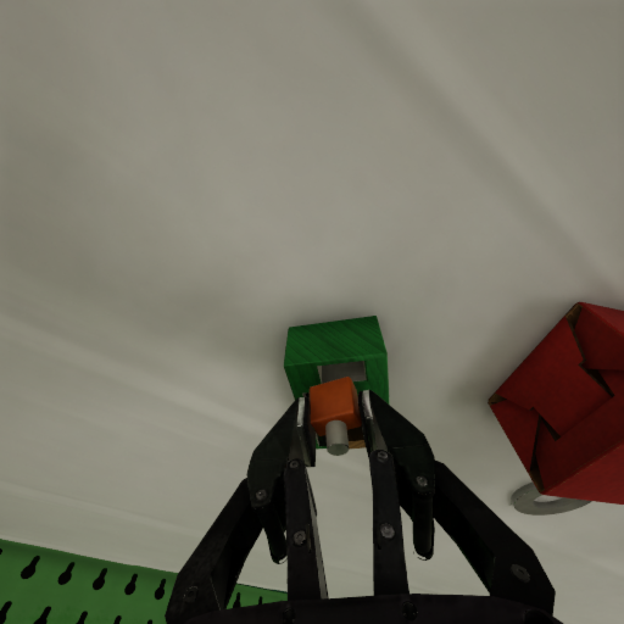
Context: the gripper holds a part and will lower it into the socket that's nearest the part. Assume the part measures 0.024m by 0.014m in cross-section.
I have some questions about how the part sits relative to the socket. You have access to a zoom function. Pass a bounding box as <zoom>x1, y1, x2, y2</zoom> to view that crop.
<zoom>280, 340, 420, 480</zoom>
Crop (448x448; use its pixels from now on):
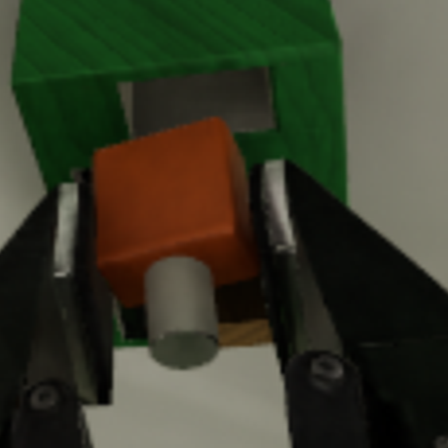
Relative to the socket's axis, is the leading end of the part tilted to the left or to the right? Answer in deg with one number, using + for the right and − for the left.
-1
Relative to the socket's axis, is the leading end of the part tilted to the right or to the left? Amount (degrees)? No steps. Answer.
1 degree left
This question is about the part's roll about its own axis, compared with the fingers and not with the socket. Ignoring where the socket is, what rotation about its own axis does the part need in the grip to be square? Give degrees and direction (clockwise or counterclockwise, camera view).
13° clockwise
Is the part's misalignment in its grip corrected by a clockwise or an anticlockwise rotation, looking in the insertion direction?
Clockwise
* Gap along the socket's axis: 5.7 mm
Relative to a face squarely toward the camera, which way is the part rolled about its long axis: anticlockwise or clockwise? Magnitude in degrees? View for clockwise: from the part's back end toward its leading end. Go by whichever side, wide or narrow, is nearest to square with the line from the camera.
17 degrees anticlockwise
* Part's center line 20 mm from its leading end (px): [175, 252]
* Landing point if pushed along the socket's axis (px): [165, 125]
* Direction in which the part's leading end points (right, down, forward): [-0.01, -0.56, 0.83]
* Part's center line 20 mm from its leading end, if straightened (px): [172, 254]
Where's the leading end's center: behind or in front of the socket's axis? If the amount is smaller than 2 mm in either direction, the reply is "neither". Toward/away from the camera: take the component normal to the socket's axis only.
Behind
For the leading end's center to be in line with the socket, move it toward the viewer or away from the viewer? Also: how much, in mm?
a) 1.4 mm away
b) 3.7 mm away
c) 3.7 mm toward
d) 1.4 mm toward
c
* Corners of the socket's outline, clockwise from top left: [115, 85], [270, 67], [277, 132], [131, 148]
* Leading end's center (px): [167, 151]
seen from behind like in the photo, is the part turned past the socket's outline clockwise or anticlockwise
anticlockwise
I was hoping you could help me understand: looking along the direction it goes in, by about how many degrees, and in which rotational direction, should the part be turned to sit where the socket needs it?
12° clockwise
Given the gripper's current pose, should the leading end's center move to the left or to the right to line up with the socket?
Right
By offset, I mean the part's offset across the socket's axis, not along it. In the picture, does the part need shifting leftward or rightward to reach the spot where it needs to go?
It needs shifting rightward.
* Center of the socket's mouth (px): [198, 109]
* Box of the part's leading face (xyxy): [91, 108, 242, 191]
